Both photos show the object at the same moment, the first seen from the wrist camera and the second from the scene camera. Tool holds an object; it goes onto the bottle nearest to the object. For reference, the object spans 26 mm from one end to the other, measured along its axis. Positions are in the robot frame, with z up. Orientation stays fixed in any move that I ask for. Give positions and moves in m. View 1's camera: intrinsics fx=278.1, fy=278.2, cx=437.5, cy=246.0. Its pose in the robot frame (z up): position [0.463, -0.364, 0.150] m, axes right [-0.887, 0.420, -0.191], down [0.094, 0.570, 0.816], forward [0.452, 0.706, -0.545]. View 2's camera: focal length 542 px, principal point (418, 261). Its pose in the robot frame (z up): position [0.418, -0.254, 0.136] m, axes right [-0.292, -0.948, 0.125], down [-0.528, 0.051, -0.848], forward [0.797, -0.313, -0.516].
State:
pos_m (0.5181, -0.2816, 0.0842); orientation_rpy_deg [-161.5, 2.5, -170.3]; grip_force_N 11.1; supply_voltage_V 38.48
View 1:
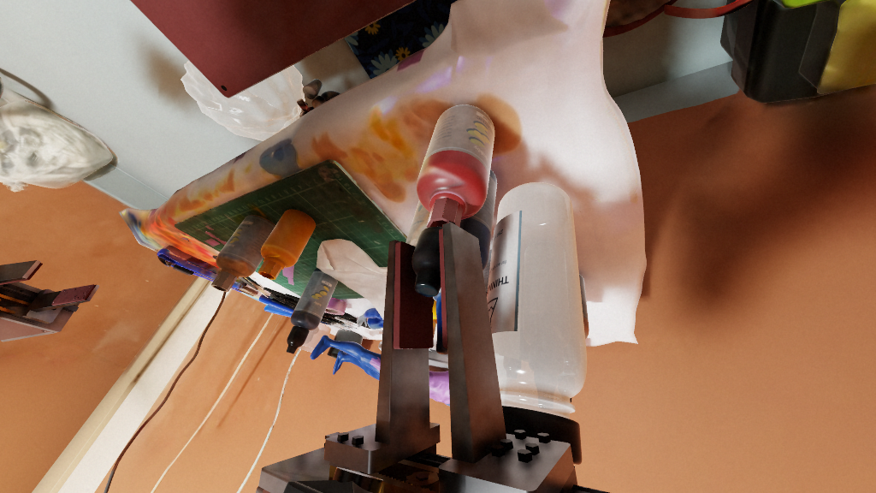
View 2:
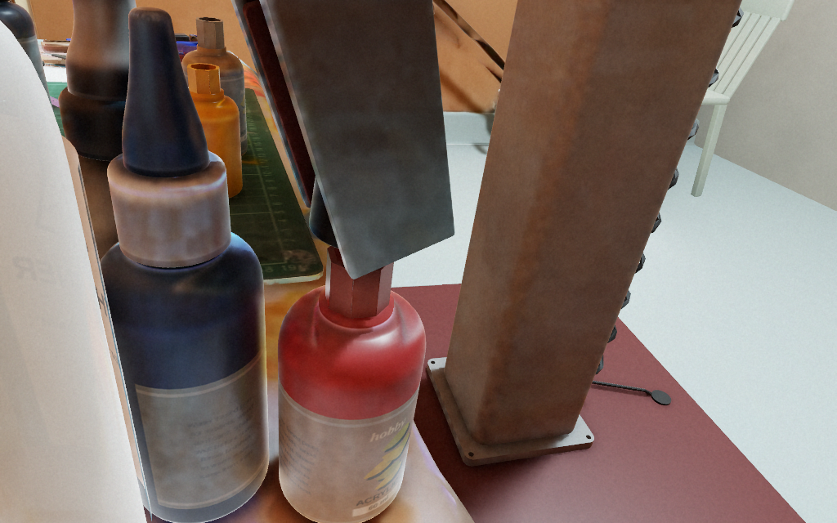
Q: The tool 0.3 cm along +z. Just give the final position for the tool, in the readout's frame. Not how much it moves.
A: (0.5181, -0.2816, 0.0872)
